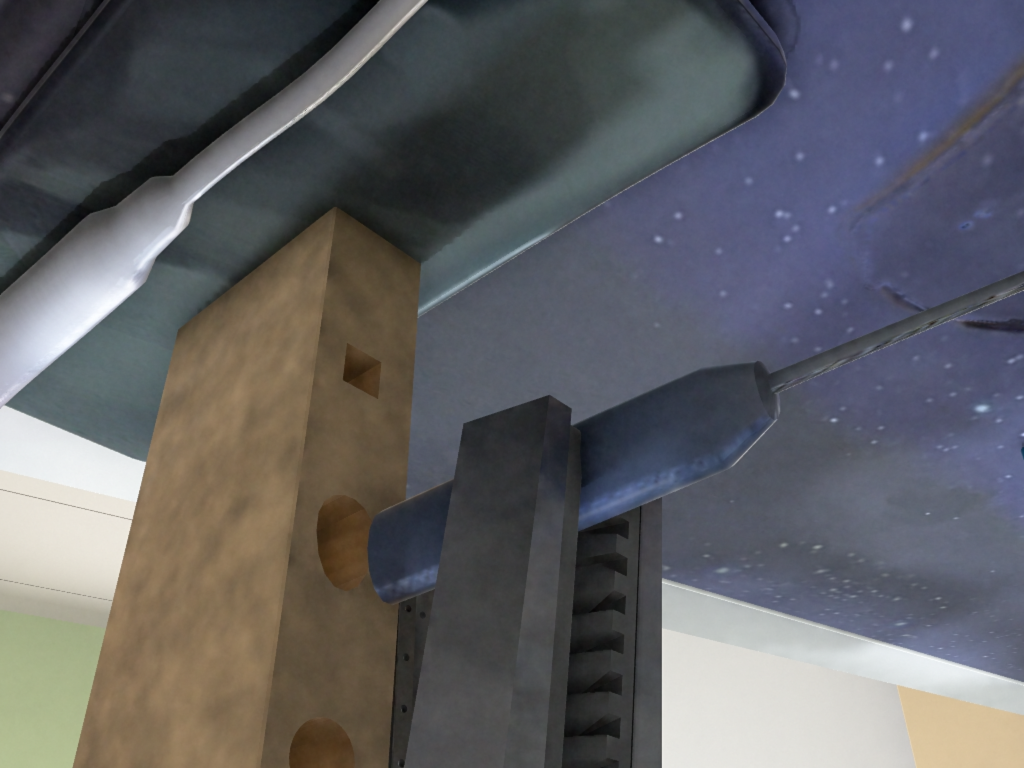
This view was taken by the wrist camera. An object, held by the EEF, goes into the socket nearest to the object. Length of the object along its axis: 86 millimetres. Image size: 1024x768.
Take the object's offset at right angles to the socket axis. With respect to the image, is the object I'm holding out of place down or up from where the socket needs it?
down

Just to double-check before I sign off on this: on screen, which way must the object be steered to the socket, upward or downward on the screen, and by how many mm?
Upward, 4.2 mm

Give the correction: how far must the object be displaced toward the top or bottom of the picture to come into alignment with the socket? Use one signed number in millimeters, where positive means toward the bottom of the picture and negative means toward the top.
-4.2 mm

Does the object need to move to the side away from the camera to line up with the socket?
Yes

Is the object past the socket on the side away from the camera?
No

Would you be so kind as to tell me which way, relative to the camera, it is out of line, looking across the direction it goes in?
Toward the camera
